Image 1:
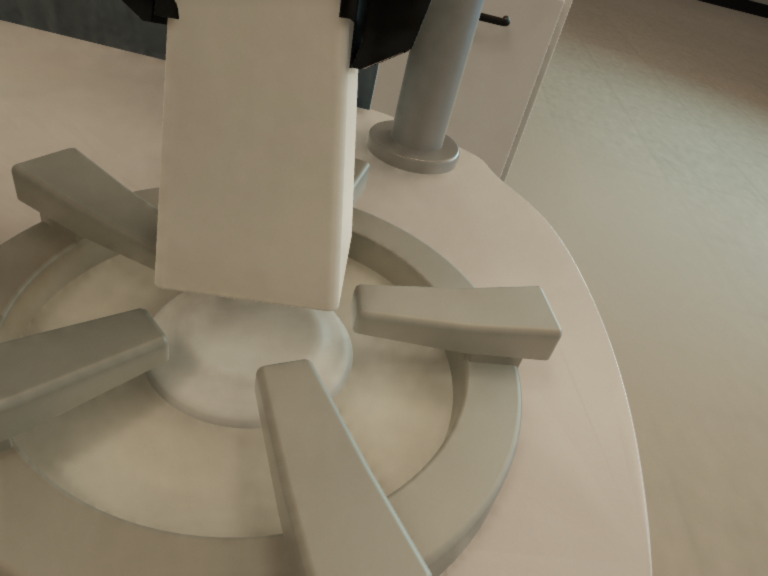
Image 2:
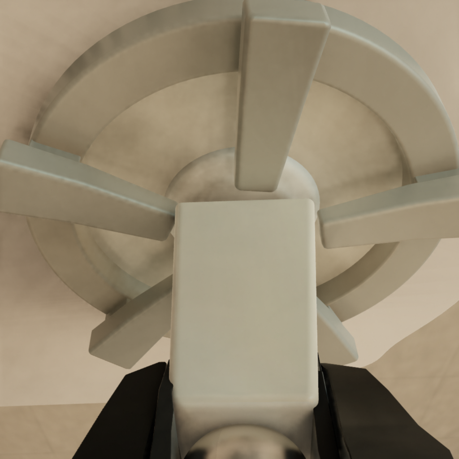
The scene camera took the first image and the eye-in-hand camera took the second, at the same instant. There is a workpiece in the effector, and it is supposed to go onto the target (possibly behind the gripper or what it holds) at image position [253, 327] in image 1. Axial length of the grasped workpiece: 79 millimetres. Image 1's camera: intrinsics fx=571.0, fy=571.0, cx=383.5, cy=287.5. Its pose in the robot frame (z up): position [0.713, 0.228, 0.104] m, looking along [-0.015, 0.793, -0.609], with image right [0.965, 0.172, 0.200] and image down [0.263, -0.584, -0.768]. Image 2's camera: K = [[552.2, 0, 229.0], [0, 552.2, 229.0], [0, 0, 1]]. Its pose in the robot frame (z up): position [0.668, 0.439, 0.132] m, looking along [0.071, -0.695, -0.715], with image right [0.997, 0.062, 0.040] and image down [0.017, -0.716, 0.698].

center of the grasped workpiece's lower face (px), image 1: (264, 258)
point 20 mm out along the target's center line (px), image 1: (258, 259)
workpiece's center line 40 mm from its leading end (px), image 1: (272, 69)
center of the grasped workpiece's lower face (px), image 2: (247, 253)
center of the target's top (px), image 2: (242, 222)
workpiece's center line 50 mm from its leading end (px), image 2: (245, 408)
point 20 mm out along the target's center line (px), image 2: (246, 271)
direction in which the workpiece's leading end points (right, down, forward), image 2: [0.03, -0.61, 0.79]
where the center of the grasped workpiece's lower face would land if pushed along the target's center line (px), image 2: (243, 211)
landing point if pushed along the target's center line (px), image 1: (259, 315)
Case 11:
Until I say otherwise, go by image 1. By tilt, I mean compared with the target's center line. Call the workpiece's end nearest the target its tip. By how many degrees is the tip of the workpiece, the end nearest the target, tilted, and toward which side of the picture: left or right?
2° to the right
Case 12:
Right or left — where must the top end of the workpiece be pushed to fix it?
It must be pushed to the right.
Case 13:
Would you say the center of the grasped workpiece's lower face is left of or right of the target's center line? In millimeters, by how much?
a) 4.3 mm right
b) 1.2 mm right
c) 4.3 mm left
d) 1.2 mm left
b
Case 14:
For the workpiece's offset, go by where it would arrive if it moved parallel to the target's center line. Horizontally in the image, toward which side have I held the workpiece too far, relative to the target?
The right.
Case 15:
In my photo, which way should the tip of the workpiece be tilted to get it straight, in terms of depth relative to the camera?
Away from the camera
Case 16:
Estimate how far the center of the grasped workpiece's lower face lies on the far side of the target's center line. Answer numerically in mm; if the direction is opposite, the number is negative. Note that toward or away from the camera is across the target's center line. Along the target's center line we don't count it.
4.4
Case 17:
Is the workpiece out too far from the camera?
Yes
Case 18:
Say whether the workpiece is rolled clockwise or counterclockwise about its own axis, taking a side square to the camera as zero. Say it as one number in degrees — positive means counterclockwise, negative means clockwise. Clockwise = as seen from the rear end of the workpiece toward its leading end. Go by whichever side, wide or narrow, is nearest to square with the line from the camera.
-11
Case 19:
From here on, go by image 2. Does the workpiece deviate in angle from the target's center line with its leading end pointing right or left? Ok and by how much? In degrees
right, 3°
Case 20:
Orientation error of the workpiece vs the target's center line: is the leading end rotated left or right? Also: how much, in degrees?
right, 3°
